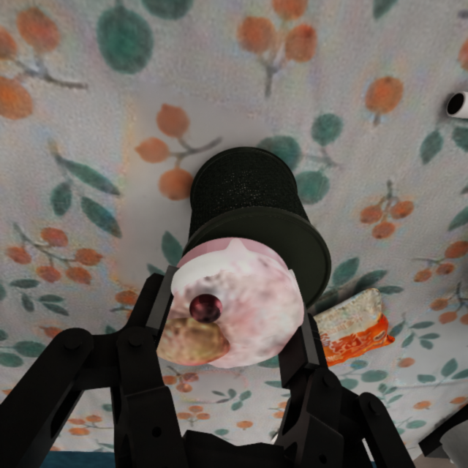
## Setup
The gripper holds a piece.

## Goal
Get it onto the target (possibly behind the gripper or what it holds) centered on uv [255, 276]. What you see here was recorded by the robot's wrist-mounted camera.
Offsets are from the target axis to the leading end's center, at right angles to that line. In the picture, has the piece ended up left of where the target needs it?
Yes

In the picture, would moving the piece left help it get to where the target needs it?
No

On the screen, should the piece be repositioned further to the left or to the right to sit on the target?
It should be repositioned further to the right.

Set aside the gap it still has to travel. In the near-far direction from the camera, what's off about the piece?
It's too near the camera.

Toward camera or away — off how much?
2.6 mm toward the camera.
